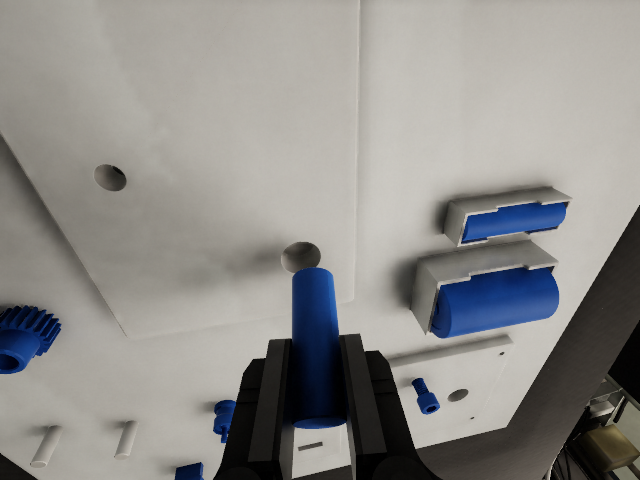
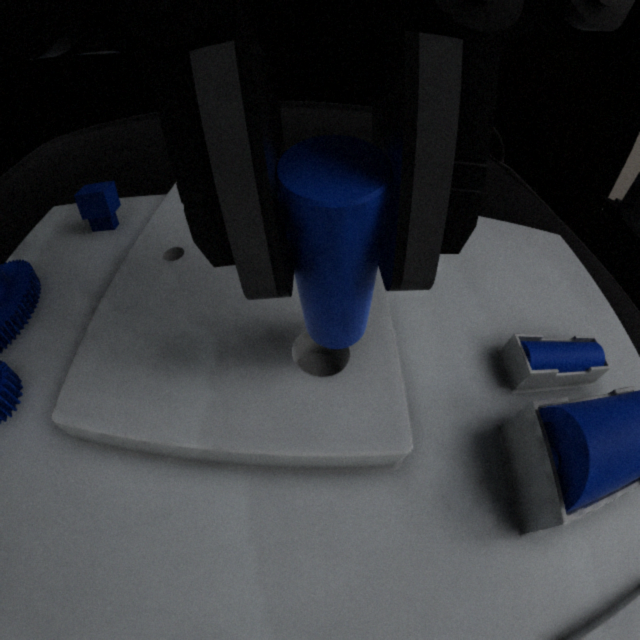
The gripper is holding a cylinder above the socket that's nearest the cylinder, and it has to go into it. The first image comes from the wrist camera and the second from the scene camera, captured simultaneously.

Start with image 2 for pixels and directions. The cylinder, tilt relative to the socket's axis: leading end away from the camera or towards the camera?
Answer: Away
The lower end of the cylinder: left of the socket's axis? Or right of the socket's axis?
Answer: Right
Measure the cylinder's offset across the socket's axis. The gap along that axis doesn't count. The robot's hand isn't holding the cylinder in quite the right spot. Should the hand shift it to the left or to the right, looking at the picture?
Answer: It should shift it to the left.
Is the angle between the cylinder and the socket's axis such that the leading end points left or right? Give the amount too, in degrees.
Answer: Right, 5°
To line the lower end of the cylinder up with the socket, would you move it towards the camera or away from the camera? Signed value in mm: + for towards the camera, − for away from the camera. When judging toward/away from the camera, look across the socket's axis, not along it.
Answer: 0.6
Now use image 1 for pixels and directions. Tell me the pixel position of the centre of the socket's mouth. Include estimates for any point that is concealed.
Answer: [301, 258]
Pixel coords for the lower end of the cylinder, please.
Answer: [312, 278]
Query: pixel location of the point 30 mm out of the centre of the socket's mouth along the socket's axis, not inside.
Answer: [312, 310]
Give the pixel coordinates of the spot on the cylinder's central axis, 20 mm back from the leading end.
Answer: [315, 326]
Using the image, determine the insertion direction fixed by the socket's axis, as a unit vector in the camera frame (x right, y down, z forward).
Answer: [-0.18, -0.54, 0.82]
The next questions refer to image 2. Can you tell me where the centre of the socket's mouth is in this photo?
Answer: [321, 351]
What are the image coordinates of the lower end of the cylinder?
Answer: [336, 320]
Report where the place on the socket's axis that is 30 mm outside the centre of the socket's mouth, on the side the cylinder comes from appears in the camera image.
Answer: [332, 274]
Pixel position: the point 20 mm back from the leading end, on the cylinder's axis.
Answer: [335, 279]
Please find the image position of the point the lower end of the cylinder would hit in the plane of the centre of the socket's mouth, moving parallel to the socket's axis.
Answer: [330, 351]
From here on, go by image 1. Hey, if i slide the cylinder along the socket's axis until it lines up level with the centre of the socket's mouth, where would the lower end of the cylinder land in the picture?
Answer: [307, 257]
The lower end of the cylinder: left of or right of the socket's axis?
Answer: Right
